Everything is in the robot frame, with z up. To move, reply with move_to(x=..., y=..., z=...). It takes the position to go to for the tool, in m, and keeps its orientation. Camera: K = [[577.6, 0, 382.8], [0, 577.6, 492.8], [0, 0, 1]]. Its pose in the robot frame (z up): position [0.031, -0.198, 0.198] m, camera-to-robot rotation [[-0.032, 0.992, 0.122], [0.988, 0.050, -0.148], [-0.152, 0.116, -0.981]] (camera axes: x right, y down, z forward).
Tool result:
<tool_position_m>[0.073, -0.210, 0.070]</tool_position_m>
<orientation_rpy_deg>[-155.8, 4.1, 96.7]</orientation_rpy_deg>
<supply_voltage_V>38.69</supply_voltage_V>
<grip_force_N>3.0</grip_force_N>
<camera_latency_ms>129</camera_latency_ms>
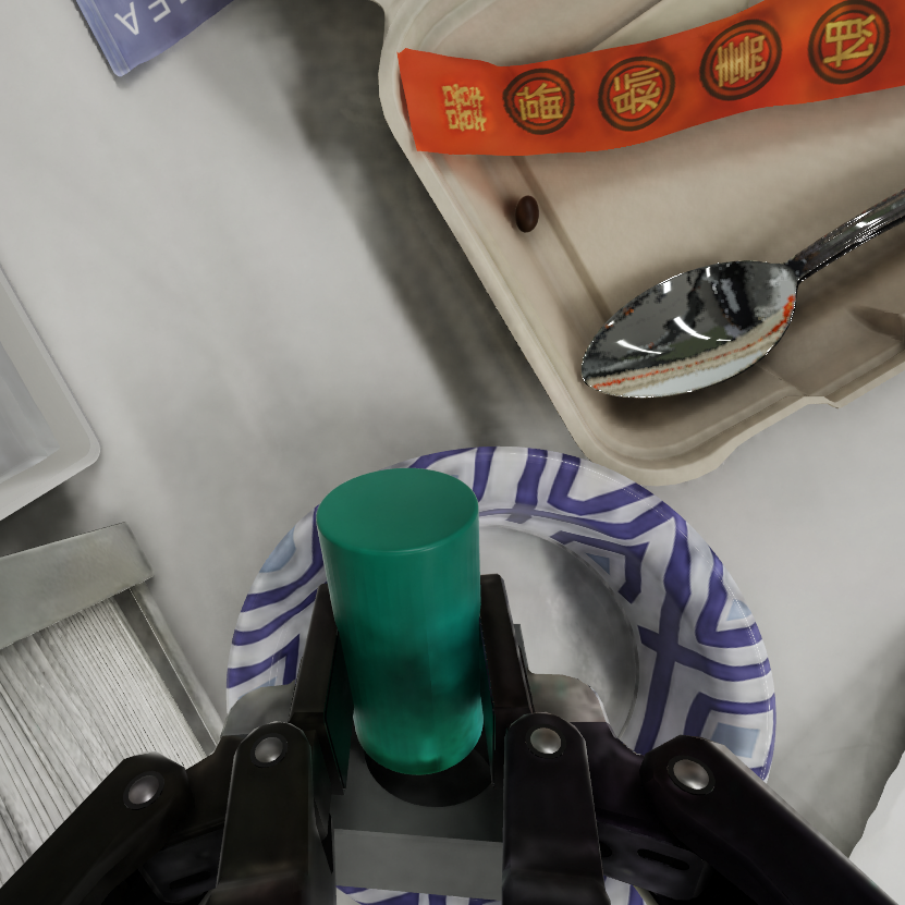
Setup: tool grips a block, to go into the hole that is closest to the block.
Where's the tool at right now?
[0.073, -0.210, 0.070]
